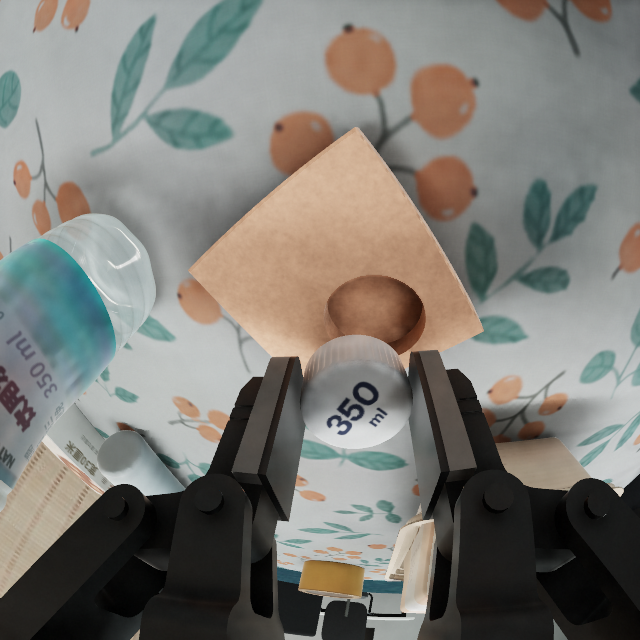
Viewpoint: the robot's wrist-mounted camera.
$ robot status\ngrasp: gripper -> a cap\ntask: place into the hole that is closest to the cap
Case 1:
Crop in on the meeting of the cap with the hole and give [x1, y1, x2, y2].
[240, 200, 500, 460]
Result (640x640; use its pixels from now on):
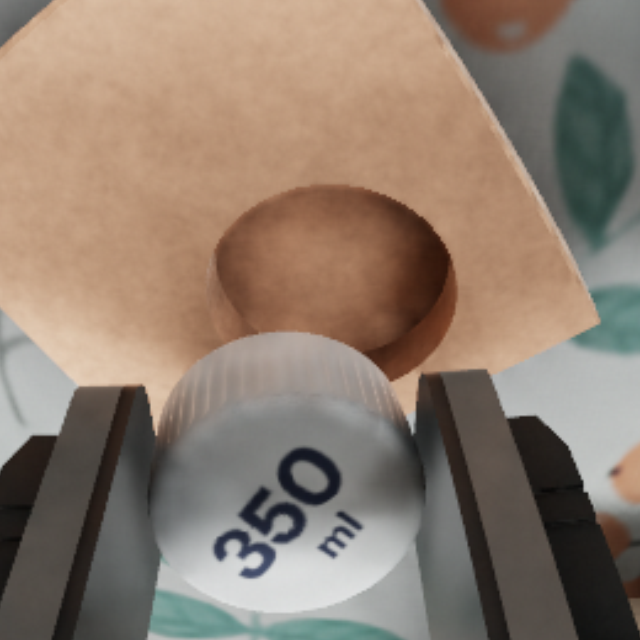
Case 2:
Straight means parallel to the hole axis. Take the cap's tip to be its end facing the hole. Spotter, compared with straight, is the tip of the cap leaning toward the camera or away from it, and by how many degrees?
Away from the camera, 13°
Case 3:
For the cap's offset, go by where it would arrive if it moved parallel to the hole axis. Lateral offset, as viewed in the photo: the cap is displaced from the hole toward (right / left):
Left
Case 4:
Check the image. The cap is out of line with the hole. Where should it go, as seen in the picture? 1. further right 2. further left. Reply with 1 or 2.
1
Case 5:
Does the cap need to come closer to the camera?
Yes.
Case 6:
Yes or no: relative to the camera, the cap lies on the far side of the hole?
Yes
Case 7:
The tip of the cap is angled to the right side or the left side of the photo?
It is angled to the left side.
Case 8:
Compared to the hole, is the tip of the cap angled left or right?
Left.
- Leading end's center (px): (281, 443)
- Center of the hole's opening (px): (331, 299)
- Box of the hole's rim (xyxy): [205, 185, 457, 393]
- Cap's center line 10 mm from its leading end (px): (286, 493)
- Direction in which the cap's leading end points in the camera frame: [0.04, -0.38, 0.93]
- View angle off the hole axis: 35°
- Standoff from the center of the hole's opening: 15.9 mm
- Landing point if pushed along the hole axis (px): (290, 359)
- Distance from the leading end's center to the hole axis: 11.3 mm
